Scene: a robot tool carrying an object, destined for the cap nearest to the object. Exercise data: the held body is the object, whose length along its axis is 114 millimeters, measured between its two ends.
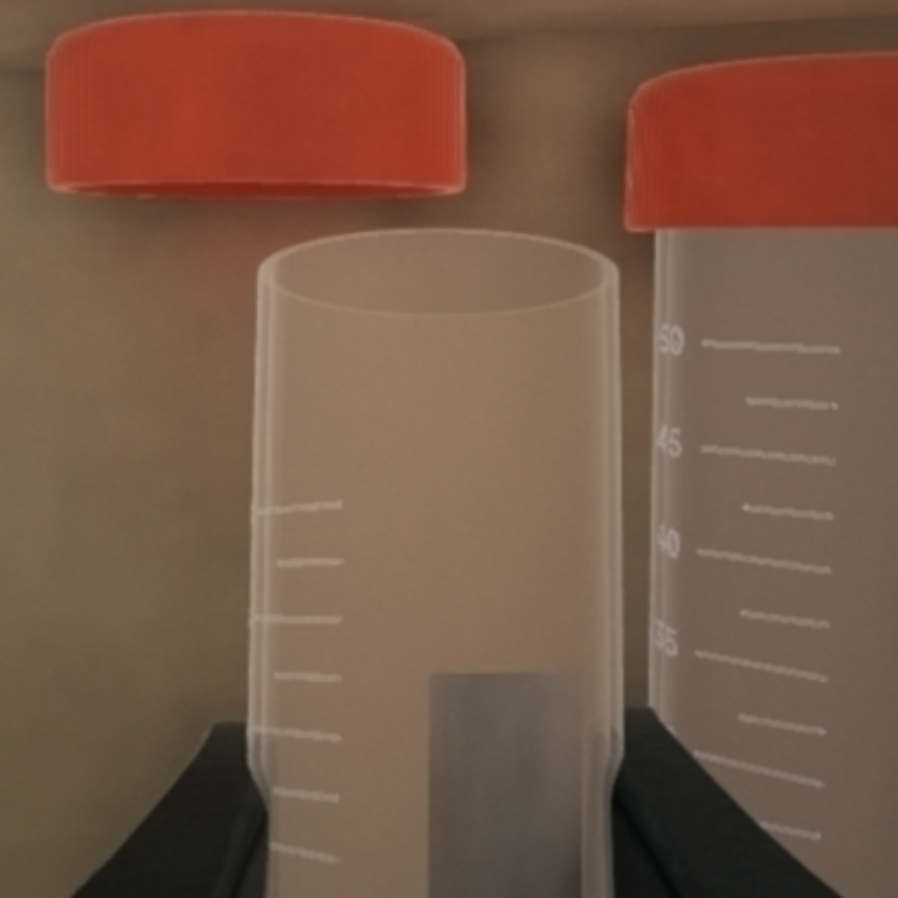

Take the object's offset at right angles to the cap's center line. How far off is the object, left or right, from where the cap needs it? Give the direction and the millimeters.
15 mm right
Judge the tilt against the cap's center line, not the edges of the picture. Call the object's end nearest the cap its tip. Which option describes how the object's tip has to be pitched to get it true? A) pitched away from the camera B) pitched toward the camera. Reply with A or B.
B
